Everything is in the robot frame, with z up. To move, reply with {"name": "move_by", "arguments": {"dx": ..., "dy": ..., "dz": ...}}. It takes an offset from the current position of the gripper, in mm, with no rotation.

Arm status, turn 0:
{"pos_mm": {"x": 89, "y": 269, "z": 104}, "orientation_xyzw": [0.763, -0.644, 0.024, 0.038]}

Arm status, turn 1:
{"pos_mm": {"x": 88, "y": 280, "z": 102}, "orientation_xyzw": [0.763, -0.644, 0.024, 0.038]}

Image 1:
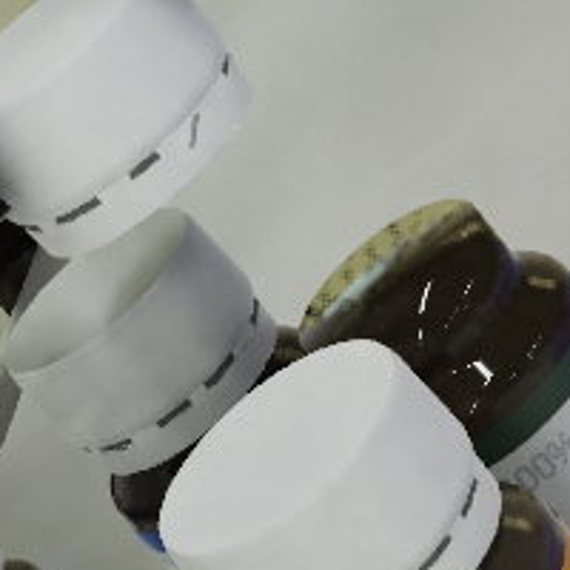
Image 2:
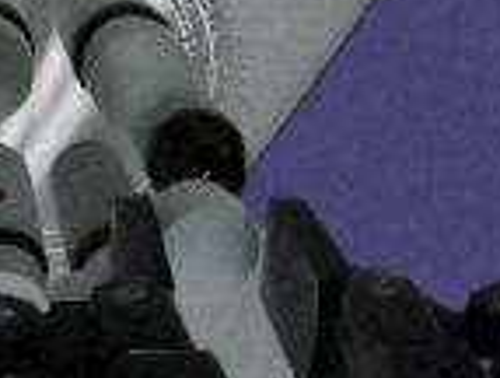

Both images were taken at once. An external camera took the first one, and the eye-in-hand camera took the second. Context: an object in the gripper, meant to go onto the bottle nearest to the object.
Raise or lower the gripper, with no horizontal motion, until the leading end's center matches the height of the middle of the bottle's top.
{"name": "move_by", "arguments": {"dx": 0, "dy": 0, "dz": -21}}
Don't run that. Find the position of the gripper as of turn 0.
{"x": 89, "y": 269, "z": 104}
